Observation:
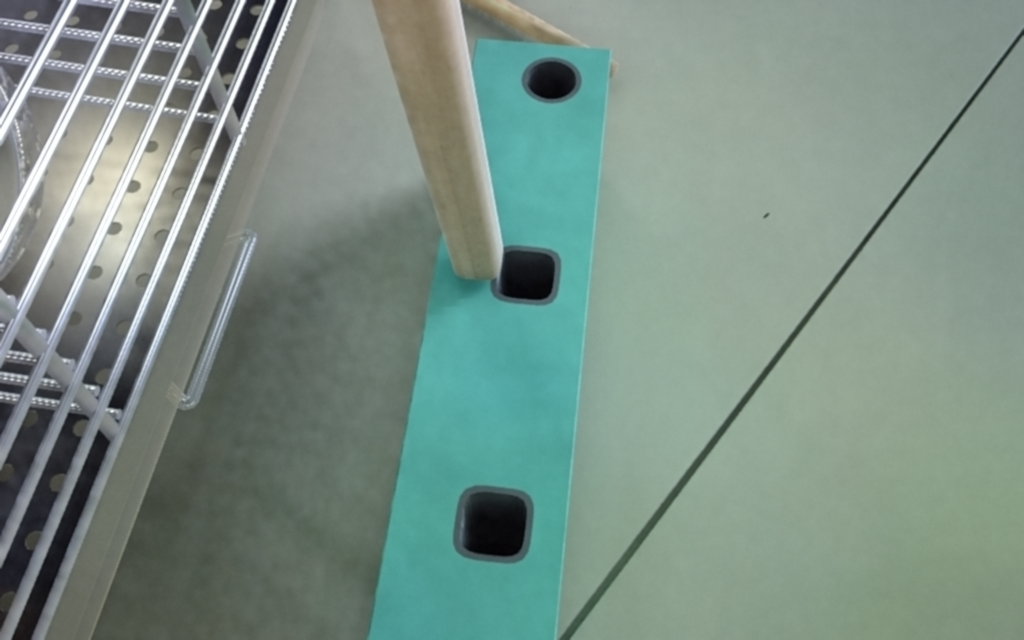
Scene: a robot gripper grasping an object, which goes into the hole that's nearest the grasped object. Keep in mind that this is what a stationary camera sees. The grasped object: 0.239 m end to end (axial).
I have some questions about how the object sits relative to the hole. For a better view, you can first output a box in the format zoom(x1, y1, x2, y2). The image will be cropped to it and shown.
zoom(340, 140, 580, 380)
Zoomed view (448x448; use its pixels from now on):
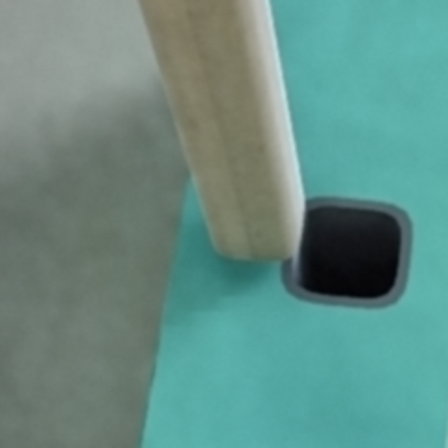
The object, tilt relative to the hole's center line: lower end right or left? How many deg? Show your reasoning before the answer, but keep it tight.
Lower end at [258, 222]
30 mm back along its center line: [226, 81]
If it were straight, that would be at [243, 29]
The difference has a component of 18.5 px left
At about 12.35 px/mm, that's 18.5 / 12.35 = 1.5 mm
Its tail end leans asin(1.5 / 30) = 3° that way, so its lower end points right
Final answer: right, 3°
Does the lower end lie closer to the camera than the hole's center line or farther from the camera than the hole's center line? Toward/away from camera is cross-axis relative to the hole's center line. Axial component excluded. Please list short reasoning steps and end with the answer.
Lower end at [258, 222], hole at [347, 251]
Gap along the axis ≈ 2.0 mm
Pushed straight in, it lands at [259, 232]
Its miss has a component of 22.1 px farther from the camera
Scale that way ≈ 8.88 px/mm
Offset = 22.1 / 8.88 = 2.5 mm
Final answer: farther
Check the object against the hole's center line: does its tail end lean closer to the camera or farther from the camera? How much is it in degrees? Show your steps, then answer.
Lower end at [258, 222]
30 mm back along its center line: [226, 81]
If it were straight, that would be at [243, 29]
The difference has a component of 48.3 px closer to the camera
At about 10.0 px/mm, that's 48.3 / 10.0 = 4.8 mm
Its tail end leans asin(4.8 / 30) = 9° that way, so its lower end points farther from the camera
Final answer: closer, 9°
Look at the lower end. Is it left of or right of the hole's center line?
left
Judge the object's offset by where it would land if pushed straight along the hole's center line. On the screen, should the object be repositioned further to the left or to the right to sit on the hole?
It should be repositioned further to the right.
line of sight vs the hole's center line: 31°
